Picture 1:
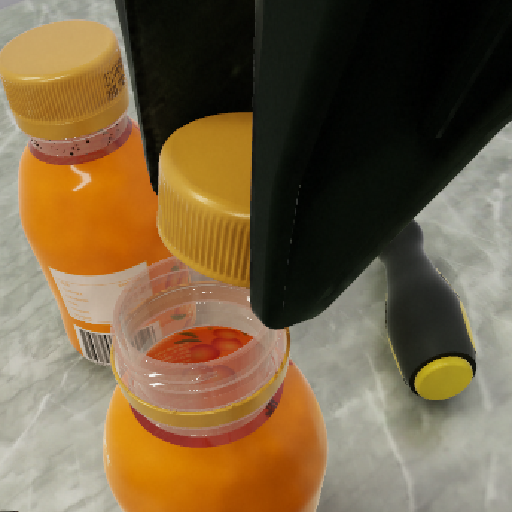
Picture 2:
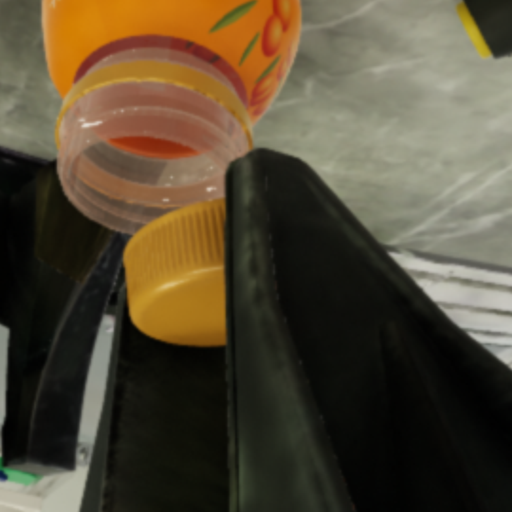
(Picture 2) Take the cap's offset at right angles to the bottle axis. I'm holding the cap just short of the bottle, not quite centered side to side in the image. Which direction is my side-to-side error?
Rightward.
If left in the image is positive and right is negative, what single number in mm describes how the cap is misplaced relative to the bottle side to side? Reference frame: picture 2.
-16.6 mm
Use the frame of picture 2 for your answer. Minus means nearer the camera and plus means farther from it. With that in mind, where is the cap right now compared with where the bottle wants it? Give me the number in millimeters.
+4.4 mm
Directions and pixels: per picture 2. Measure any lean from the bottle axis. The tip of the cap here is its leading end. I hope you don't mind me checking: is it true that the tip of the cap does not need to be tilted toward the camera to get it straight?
Yes
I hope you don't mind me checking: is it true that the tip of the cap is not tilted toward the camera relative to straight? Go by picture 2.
No
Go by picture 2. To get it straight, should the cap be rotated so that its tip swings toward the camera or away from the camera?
Away from the camera
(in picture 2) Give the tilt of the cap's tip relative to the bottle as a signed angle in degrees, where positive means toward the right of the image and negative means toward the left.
-10°
